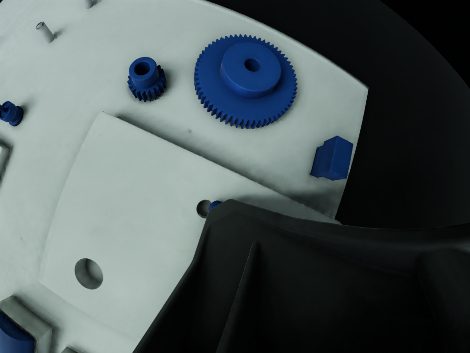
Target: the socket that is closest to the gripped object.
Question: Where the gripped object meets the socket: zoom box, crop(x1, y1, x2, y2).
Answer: crop(160, 170, 260, 270)
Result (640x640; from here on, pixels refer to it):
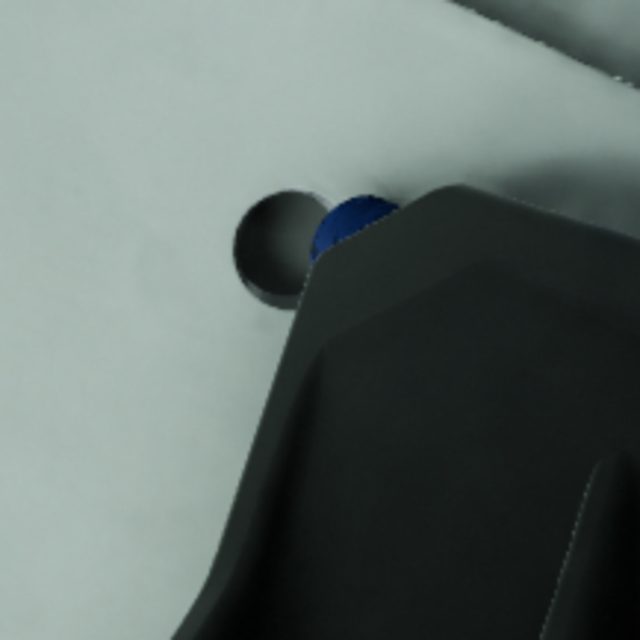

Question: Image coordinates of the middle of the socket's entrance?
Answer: (294, 250)

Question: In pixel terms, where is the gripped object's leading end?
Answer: (356, 246)

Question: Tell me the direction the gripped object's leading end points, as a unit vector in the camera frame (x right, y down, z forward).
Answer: [-0.52, -0.11, 0.85]

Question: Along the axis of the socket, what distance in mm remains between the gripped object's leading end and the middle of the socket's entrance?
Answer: Unclear when looking along the axis: about 0 to 12 mm. A side view would settle it.

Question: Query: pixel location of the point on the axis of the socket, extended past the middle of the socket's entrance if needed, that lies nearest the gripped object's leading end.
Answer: (295, 251)

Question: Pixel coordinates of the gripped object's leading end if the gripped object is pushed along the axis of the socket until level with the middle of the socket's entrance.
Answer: (354, 245)

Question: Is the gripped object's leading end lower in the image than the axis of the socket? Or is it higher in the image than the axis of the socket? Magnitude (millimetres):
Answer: 0 mm

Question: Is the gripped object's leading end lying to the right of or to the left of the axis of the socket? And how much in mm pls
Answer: right, 5 mm

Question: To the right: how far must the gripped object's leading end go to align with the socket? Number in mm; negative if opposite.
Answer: -5

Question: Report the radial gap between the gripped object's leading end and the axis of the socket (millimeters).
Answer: 5 mm
